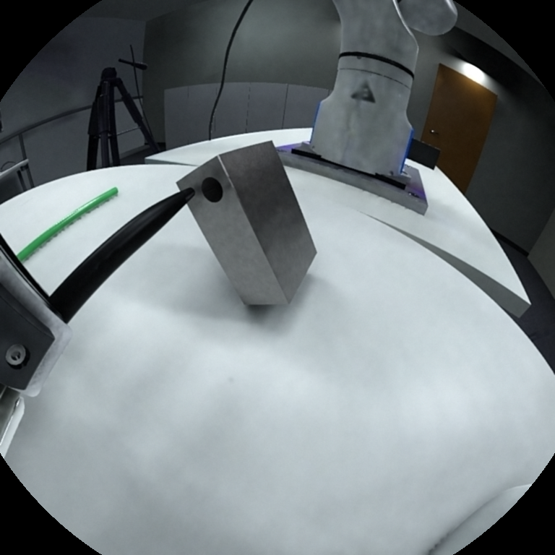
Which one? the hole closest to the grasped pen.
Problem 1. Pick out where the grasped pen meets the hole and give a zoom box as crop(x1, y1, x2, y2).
crop(110, 140, 230, 260)
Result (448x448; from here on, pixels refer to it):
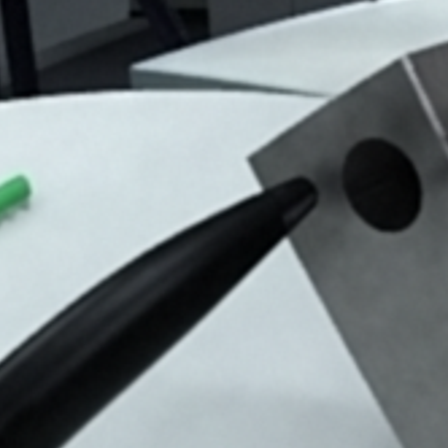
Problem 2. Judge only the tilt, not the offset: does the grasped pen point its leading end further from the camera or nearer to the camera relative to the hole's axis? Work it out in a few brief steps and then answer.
If it were straight, the grasped pen would be seen about 48° from end-on
It's seen about 52° from end-on
Its rear end leans 52 - 48 = 4° further from the camera, so its leading end points nearer to the camera
=> Nearer
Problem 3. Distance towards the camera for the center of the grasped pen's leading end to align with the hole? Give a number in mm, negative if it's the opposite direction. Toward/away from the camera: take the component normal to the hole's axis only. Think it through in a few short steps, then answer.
Leading end at x=306, y=191, hole at x=380, y=186
Gap along the axis ≈ 1.5 mm
Pushed straight in, it lands at x=316, y=186
Its miss has a component of 57.4 px further from the camera
Scale that way ≈ 7.34 px/mm
Offset = 57.4 / 7.34 = 7.8 mm
=> 7.8
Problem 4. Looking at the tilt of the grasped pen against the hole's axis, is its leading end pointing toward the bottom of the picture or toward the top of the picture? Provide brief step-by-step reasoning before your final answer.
Leading end at x=306, y=191
30 mm back along its center line: x=68, y=371
If it were straight, that would be at x=57, y=338
The difference has a component of 34.0 px toward the bottom of the picture
At about 12.49 px/mm, that's 34.0 / 12.49 = 2.7 mm
Its rear end leans asin(2.7 / 30) = 5° that way, so its leading end points toward the top of the picture
=> Up
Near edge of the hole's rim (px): x=416, y=169
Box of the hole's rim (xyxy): [342, 138, 422, 233]
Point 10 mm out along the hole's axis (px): x=309, y=225
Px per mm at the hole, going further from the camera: 7.8
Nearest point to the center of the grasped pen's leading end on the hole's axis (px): x=371, y=191
